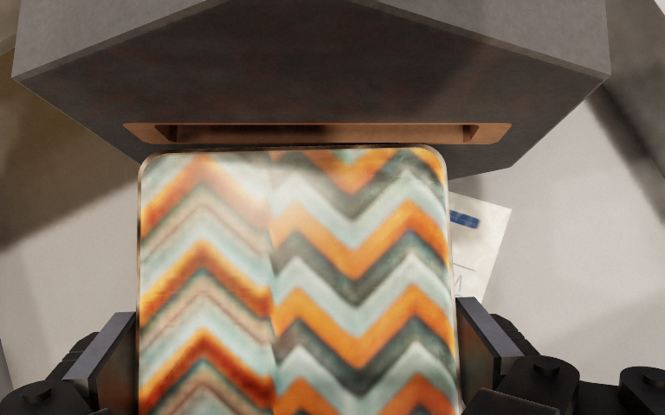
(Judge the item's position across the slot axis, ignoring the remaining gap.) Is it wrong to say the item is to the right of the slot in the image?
Yes
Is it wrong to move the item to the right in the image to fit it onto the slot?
No
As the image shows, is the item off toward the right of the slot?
No
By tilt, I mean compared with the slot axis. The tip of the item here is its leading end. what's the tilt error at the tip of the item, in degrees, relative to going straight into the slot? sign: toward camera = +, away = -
+2.5°
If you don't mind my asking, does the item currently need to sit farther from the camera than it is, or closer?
closer
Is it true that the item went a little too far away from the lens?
Yes
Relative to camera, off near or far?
Far
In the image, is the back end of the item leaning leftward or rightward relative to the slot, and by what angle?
Rightward, 3.0°
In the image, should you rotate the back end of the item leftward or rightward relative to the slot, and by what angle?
Leftward, 3.0°
